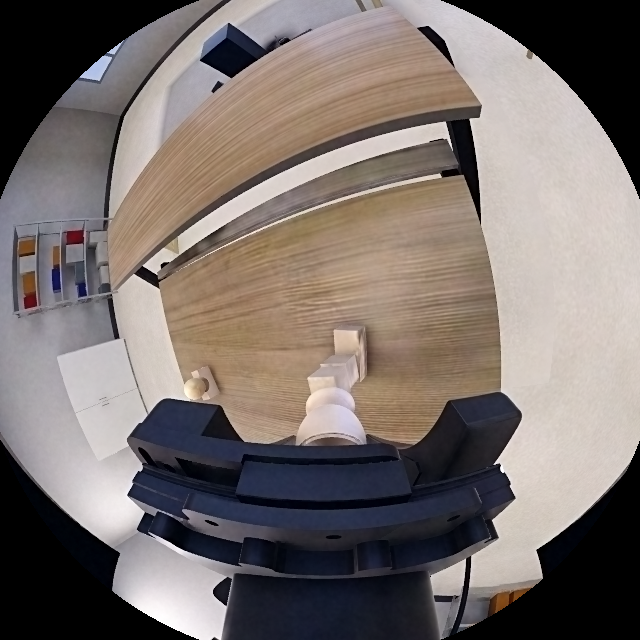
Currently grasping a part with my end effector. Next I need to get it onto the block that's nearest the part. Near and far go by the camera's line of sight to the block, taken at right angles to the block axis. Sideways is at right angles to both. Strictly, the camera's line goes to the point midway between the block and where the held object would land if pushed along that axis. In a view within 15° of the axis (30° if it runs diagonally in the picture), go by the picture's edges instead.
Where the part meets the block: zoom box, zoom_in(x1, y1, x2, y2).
zoom_in(250, 310, 420, 480)
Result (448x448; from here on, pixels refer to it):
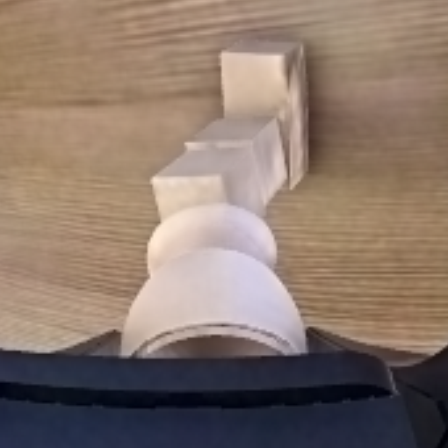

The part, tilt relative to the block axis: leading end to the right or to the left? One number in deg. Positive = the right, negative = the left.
-22.4

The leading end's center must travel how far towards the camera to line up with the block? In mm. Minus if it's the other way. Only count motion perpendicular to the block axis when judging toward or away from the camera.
-9.8

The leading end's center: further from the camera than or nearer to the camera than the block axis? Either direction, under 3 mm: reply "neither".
Nearer
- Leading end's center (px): (211, 255)
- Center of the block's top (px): (192, 215)
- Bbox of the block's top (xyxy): [148, 176, 237, 252]
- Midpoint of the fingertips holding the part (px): (208, 343)
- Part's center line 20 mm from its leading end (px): (212, 295)
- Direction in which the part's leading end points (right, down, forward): [0.02, -0.26, 0.97]
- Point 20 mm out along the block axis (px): (165, 241)
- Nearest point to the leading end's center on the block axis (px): (164, 243)
